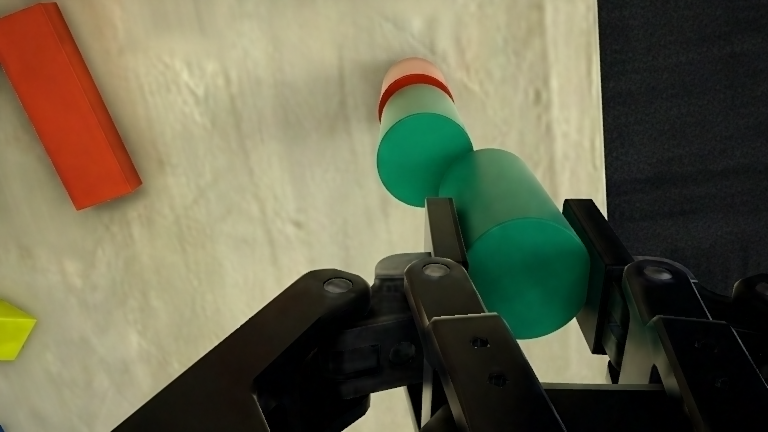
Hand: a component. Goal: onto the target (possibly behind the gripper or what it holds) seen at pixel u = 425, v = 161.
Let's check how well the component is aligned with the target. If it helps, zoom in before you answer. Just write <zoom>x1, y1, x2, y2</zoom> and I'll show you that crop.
<zoom>270, 0, 660, 390</zoom>
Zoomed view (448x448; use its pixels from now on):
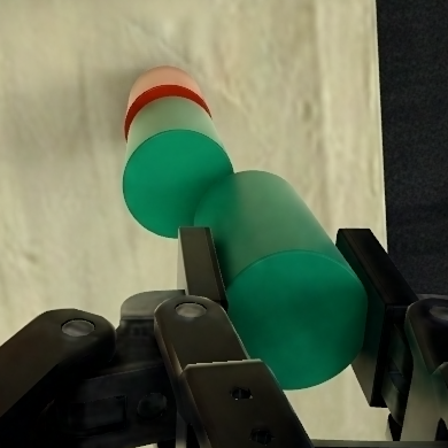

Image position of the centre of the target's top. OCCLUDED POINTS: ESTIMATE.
x=178, y=185

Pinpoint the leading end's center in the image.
x=249, y=224

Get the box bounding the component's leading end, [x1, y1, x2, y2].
[193, 169, 306, 276]

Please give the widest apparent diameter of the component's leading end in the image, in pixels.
114

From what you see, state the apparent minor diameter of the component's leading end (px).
105

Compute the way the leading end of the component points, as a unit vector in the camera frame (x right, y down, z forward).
[0.01, -0.34, 0.94]

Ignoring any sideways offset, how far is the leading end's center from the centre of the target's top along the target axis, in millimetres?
Hard to tell when looking along the axis: about 0 to 14 mm. A side view would settle it.

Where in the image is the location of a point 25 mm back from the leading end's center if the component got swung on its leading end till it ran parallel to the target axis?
x=263, y=256

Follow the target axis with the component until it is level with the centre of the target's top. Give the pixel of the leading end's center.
x=248, y=222

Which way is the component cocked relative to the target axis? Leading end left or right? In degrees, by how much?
0.6° left

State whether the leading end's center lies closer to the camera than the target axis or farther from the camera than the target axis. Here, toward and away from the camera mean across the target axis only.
farther

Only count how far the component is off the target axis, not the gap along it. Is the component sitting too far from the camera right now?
Yes

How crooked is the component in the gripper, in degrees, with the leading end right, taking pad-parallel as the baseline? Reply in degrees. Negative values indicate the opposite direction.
-0.1

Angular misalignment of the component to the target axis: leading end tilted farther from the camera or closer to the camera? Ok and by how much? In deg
1.4° closer

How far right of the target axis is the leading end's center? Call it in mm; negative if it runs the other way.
14.9

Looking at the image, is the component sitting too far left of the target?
No
